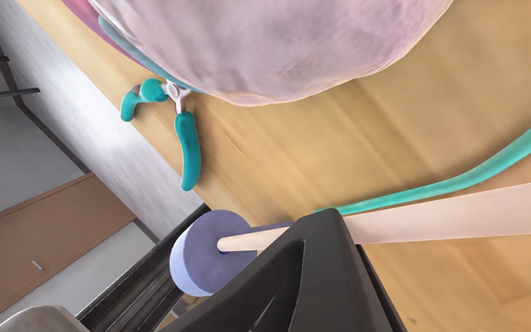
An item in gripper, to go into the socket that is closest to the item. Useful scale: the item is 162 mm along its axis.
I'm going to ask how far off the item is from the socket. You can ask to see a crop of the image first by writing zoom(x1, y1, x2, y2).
zoom(180, 200, 280, 300)
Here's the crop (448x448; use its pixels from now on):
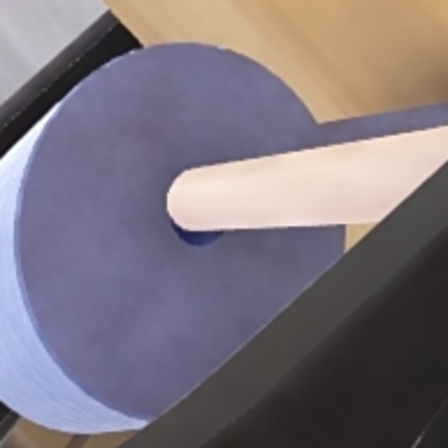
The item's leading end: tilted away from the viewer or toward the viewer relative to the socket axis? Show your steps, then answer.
Leading end at (184, 200)
30 mm back along its center line: (300, 185)
If it were straight, that would be at (290, 142)
The difference has a component of 6.8 px toward the viewer
At about 7.75 px/mm, that's 6.8 / 7.75 = 0.9 mm
Its back end leans asin(0.9 / 30) = 2° that way, so its leading end points away from the viewer
So: away
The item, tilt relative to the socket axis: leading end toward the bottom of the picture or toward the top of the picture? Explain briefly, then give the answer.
Leading end at (184, 200)
30 mm back along its center line: (300, 185)
If it were straight, that would be at (290, 142)
The difference has a component of 42.4 px toward the bottom of the picture
At about 9.28 px/mm, that's 42.4 / 9.28 = 4.6 mm
Its back end leans asin(4.6 / 30) = 9° that way, so its leading end points toward the top of the picture
So: up
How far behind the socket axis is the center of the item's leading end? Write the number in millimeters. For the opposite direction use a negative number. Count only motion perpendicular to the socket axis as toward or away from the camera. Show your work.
Leading end at (184, 200), socket at (199, 210)
Gap along the axis ≈ 9.8 mm
Pushed straight in, it lands at (157, 215)
Its miss has a component of 41.6 px toward the viewer
Scale that way ≈ 6.64 px/mm
Offset = 41.6 / 6.64 = 6.3 mm
So: -6.3
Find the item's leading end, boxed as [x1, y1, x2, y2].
[162, 175, 205, 226]
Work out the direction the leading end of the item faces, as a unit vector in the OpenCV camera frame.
[-0.60, 0.36, 0.71]
